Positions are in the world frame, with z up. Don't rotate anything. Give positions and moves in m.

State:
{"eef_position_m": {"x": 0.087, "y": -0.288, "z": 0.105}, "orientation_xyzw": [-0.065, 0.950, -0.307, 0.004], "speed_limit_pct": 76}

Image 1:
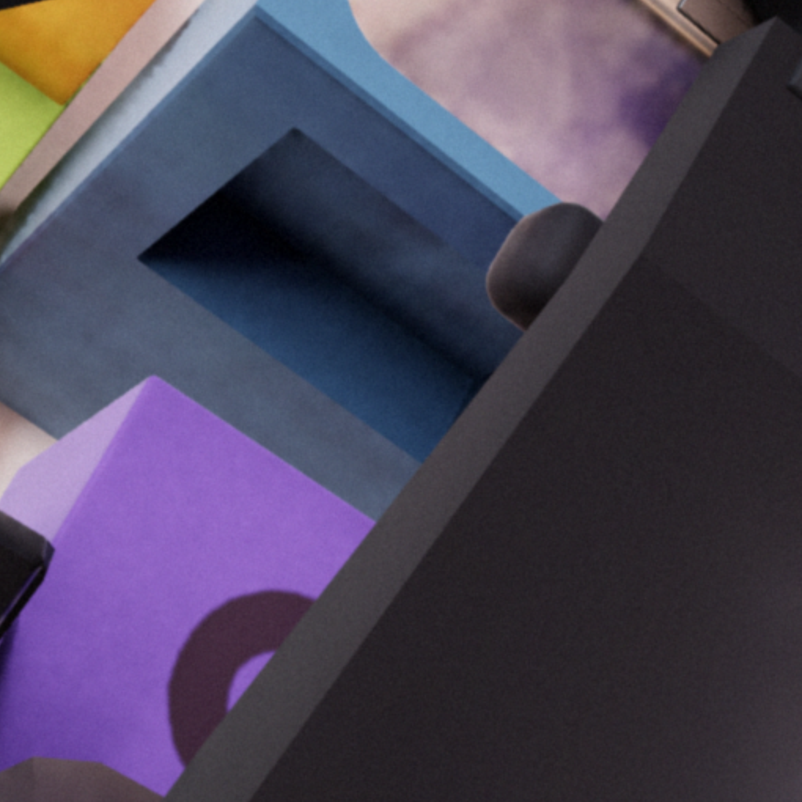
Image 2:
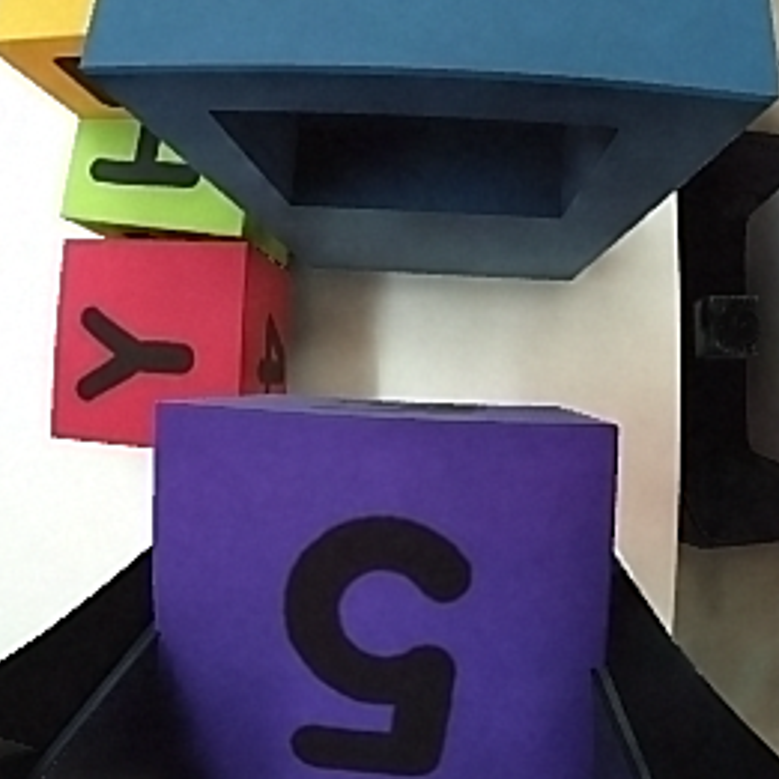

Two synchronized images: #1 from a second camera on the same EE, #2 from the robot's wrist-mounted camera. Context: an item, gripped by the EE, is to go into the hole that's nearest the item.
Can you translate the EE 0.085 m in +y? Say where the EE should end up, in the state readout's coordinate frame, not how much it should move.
{"x": 0.087, "y": -0.203, "z": 0.105}
